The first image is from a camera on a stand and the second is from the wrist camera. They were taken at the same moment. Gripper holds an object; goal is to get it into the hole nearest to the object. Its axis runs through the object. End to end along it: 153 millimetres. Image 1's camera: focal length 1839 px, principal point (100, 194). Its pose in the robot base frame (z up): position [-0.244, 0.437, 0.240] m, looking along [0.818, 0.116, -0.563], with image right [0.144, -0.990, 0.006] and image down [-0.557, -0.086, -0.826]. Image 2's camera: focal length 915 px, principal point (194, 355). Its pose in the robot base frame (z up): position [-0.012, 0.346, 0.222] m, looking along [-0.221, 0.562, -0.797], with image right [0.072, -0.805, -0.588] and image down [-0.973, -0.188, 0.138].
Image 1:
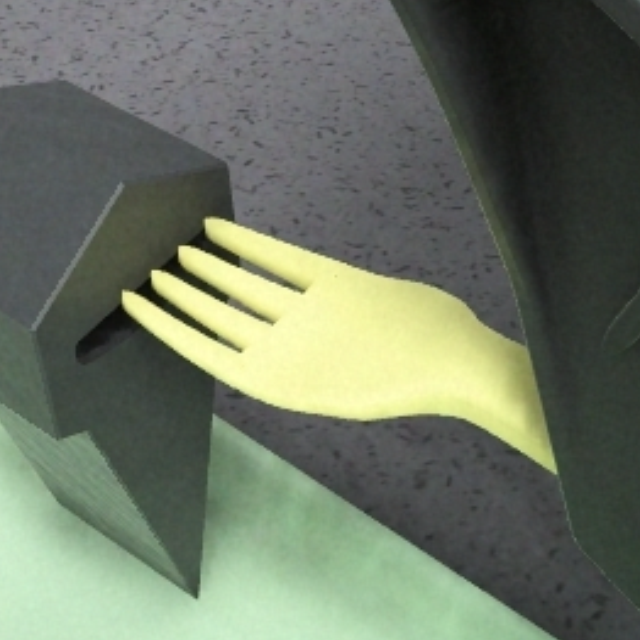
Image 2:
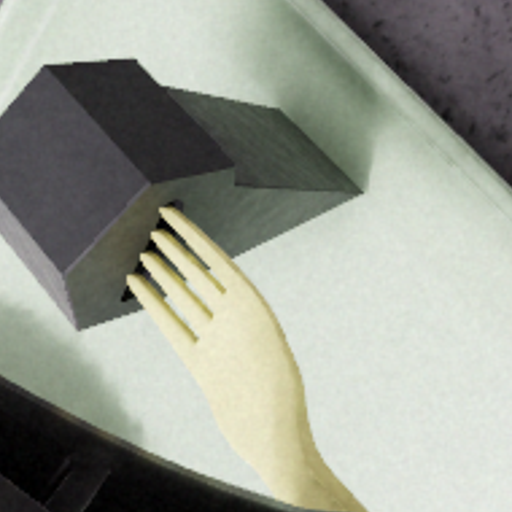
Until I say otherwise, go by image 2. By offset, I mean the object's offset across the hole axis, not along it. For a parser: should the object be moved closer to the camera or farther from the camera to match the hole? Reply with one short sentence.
It should be moved farther from the camera.

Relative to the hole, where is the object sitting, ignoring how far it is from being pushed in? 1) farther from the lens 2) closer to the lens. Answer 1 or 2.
2
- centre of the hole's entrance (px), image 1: (145, 302)
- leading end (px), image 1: (166, 262)
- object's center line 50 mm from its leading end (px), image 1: (454, 423)
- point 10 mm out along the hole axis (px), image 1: (196, 332)
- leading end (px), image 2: (148, 242)
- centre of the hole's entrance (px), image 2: (155, 251)
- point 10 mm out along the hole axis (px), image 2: (185, 286)
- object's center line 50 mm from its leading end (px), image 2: (317, 433)
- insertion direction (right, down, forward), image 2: [-0.61, -0.72, 0.33]
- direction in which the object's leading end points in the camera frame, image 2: [-0.62, -0.72, 0.33]
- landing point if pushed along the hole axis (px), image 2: (146, 239)
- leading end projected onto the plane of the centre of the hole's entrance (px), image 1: (162, 260)

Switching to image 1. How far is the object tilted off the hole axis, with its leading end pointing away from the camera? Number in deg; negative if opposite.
-0.4
